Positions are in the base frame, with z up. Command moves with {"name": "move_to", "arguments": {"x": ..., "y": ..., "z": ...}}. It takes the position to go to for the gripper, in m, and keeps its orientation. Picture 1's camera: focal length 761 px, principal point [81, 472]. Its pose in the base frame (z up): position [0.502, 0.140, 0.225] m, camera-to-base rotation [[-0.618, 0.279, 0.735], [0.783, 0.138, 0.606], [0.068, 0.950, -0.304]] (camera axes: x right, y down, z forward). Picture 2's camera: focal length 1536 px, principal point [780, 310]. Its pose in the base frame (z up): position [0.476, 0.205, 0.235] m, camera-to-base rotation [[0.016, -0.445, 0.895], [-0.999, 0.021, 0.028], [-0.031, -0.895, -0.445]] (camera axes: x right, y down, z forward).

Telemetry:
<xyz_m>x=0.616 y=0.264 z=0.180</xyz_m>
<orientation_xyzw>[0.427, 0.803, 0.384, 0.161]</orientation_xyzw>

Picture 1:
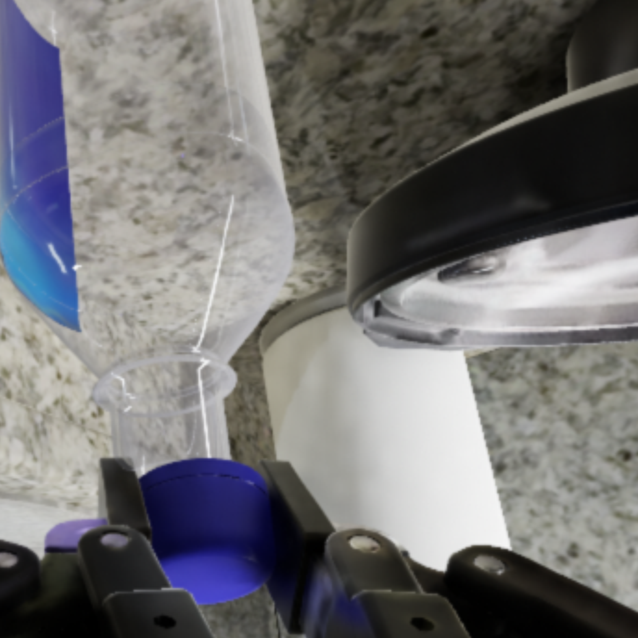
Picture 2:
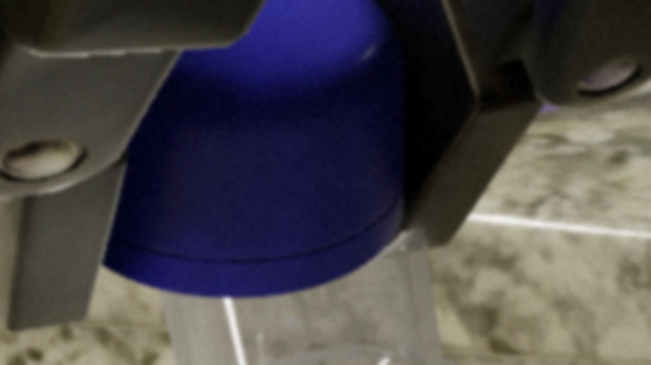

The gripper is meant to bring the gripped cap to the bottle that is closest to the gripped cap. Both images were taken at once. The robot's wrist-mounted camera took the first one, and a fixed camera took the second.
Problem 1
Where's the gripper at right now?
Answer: x=0.616 y=0.264 z=0.180
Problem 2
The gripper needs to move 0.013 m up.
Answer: {"name": "move_to", "arguments": {"x": 0.616, "y": 0.264, "z": 0.193}}
